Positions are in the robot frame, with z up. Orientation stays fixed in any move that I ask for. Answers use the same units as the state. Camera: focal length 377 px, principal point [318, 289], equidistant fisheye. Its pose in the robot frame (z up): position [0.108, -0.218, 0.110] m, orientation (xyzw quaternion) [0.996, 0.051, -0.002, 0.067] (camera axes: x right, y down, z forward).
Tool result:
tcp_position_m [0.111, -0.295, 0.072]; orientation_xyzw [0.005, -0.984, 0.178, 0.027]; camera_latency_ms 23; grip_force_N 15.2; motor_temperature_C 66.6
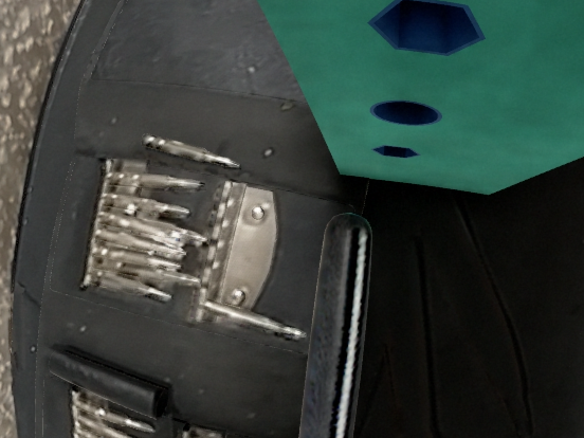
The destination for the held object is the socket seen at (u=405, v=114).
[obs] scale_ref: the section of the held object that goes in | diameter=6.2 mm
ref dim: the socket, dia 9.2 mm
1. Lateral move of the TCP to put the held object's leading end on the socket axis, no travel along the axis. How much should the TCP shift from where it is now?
[0.007, 0.000, -0.008]

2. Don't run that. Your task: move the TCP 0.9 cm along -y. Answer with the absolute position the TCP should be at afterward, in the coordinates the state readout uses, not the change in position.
[0.111, -0.304, 0.072]
